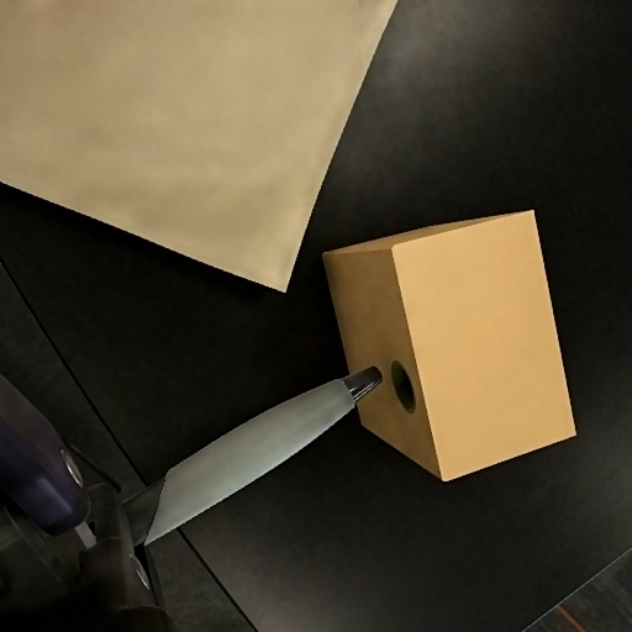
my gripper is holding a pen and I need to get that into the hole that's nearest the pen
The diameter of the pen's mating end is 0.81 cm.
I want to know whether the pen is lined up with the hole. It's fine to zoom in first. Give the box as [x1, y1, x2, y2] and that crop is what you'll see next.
[230, 250, 480, 500]
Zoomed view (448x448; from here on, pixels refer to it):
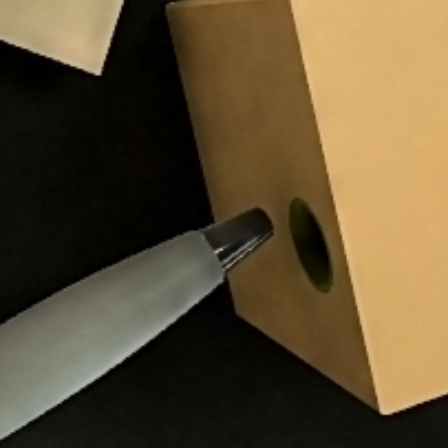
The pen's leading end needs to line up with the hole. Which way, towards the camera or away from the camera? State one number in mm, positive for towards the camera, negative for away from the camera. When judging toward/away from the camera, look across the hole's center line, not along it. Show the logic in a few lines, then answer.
Leading end at (265, 220), hole at (310, 245)
Gap along the axis ≈ 2.8 mm
Pushed straight in, it lands at (286, 213)
Its miss has a component of 12.8 px away from the camera
Scale that way ≈ 2.78 px/mm
Offset = 12.8 / 2.78 = 4.6 mm
=> 4.6
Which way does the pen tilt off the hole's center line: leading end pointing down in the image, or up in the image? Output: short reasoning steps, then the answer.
Leading end at (265, 220)
30 mm back along its center line: (49, 351)
If it were straight, that would be at (24, 293)
The difference has a component of 63.0 px down in the image
At about 8.96 px/mm, that's 63.0 / 8.96 = 7.0 mm
Its rear end leans asin(7.0 / 30) = 13° that way, so its leading end points up in the image
=> up
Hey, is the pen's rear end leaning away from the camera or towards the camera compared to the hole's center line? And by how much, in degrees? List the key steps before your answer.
If it were straight, the pen would be seen about 72° from end-on
It's seen about 72° from end-on
Its rear end leans 72 - 72 = 0°
=> 0°
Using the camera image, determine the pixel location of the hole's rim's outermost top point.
(296, 203)
